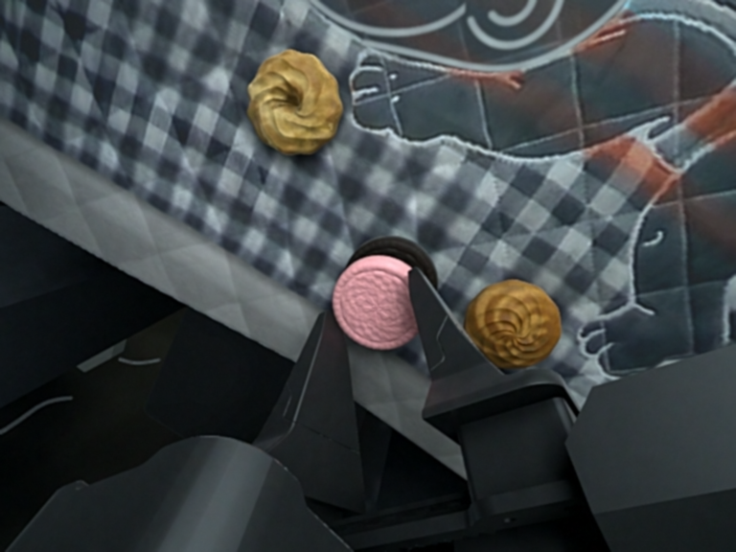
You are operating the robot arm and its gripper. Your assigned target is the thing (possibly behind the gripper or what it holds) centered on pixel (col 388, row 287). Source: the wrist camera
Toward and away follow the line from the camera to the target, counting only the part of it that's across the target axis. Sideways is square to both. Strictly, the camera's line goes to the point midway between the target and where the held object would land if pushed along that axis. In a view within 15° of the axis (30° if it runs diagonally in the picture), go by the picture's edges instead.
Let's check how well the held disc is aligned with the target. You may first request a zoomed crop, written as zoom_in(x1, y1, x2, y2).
zoom_in(280, 220, 500, 440)
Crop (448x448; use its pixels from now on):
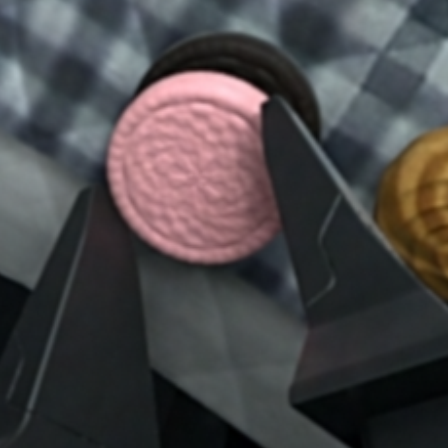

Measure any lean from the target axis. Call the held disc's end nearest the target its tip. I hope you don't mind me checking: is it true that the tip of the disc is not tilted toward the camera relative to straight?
No

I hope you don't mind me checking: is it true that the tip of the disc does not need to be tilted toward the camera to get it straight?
Yes

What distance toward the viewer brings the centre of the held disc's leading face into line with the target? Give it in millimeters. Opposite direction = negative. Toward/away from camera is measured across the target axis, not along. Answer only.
5.4
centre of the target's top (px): [220, 136]
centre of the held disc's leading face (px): [207, 160]
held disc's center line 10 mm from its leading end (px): [197, 179]
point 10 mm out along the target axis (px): [213, 151]
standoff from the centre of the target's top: 2.2 mm
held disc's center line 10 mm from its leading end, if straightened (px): [199, 177]
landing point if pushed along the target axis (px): [209, 157]
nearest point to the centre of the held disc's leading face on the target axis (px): [219, 139]
